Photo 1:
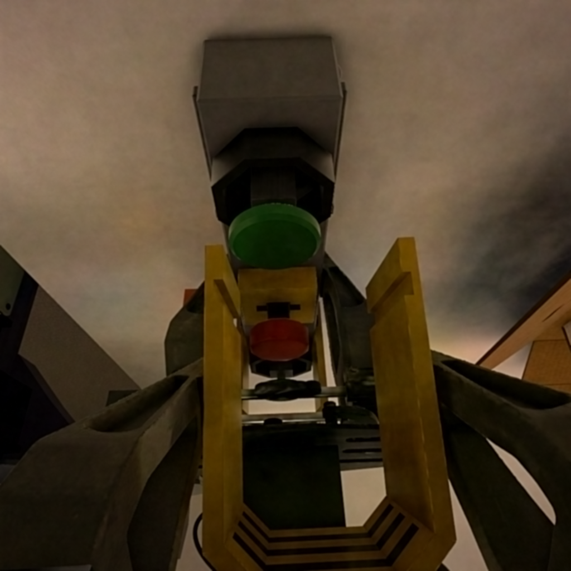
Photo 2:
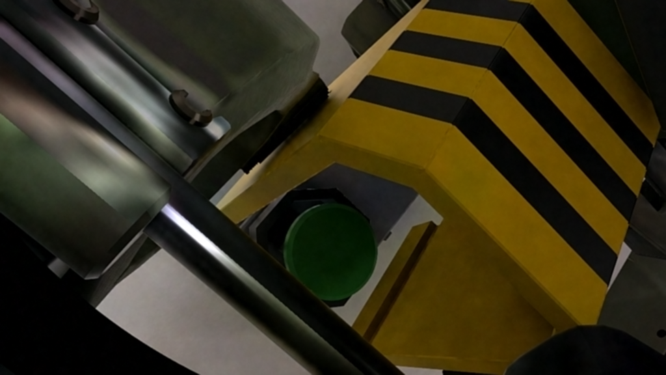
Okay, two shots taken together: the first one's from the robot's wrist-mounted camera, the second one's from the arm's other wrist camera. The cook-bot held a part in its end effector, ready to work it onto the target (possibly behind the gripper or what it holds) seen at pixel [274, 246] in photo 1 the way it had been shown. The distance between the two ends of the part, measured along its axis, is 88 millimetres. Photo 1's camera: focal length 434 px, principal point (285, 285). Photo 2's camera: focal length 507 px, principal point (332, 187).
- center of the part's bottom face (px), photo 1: (305, 269)
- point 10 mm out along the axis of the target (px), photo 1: (275, 271)
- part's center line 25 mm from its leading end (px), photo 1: (310, 343)
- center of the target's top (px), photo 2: (335, 251)
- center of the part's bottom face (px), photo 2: (321, 233)
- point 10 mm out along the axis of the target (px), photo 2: (345, 253)
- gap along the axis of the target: 10.0 mm
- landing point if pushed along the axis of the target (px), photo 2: (312, 232)
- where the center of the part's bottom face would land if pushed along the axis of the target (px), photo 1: (304, 245)
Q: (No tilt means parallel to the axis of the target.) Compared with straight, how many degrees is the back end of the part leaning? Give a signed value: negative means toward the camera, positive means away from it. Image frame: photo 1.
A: +14°
